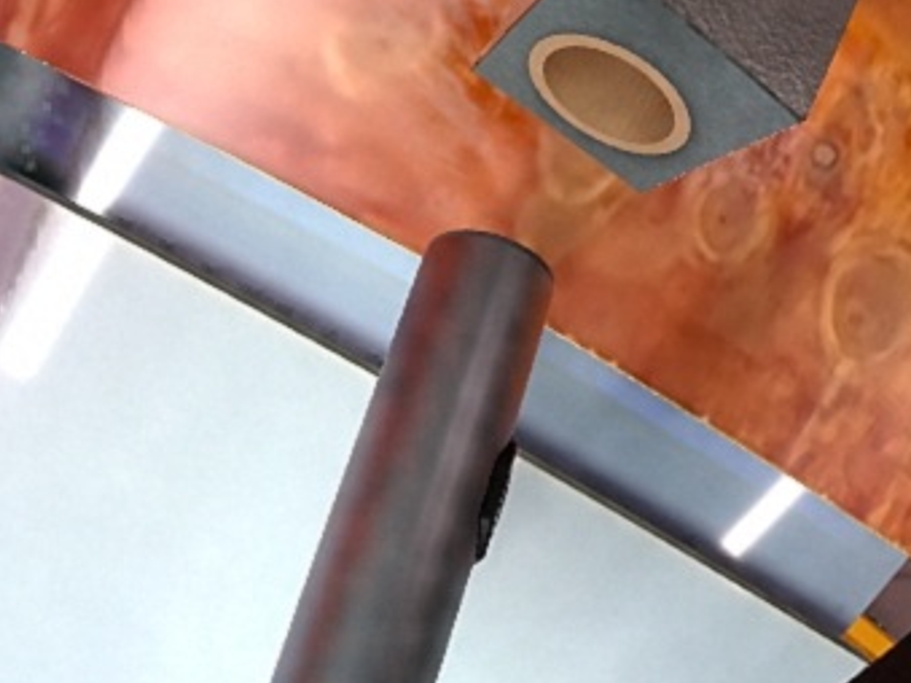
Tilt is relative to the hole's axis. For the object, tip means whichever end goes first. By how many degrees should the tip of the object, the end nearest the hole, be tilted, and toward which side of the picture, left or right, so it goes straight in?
10° to the right
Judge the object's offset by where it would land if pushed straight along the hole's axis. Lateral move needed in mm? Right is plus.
2.6 mm
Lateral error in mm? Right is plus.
-2.6 mm
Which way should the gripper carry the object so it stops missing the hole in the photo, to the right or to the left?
It should carry it to the right.
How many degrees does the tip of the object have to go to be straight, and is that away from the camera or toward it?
12°, toward the camera
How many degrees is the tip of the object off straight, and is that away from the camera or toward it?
12°, away from the camera
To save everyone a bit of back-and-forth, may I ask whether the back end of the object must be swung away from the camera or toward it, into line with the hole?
Away
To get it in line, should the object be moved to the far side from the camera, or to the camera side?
To the camera side, 16.6 mm.
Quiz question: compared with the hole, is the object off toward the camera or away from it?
Away from it
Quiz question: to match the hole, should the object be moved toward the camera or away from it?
Toward it
